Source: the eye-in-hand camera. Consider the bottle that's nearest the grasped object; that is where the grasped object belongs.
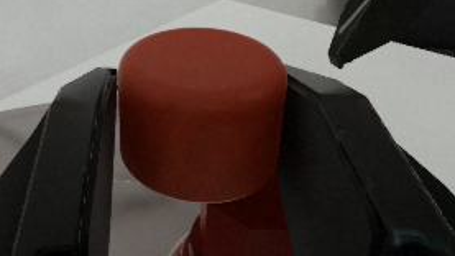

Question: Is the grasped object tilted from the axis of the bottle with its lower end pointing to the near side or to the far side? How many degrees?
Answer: far side, 1 deg
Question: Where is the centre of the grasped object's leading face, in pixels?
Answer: x=197, y=148
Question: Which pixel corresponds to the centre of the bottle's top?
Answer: x=263, y=185
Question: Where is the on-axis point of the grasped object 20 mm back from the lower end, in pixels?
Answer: x=201, y=57
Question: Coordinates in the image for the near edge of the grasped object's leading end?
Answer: x=187, y=203
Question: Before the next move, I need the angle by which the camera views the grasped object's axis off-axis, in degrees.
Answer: 53 deg
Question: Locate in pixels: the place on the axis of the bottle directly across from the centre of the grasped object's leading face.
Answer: x=267, y=148
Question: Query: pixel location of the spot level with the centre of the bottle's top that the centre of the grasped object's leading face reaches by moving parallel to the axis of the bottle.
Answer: x=195, y=184
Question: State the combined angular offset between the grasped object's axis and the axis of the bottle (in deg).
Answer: 1 deg
